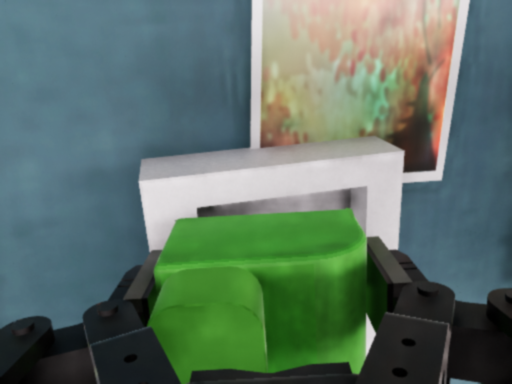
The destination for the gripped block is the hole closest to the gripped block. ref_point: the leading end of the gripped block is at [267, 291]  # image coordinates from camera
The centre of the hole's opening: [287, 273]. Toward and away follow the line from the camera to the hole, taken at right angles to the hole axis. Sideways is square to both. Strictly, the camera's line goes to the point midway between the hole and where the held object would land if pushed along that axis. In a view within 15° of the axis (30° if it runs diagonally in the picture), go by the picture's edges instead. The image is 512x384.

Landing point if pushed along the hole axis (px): [262, 278]
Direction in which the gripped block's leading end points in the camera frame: [0.00, -0.30, 0.96]

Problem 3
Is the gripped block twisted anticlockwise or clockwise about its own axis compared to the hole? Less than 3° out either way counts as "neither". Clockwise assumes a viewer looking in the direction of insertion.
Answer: neither

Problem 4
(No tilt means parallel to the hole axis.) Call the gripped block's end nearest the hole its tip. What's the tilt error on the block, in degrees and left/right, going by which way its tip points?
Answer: 9.3° right

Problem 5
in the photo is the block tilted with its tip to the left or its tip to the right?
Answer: right

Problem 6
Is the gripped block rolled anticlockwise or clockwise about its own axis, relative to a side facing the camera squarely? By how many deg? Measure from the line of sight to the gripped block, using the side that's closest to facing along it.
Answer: Anticlockwise, 0.4°

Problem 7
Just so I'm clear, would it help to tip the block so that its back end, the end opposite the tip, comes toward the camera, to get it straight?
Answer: No
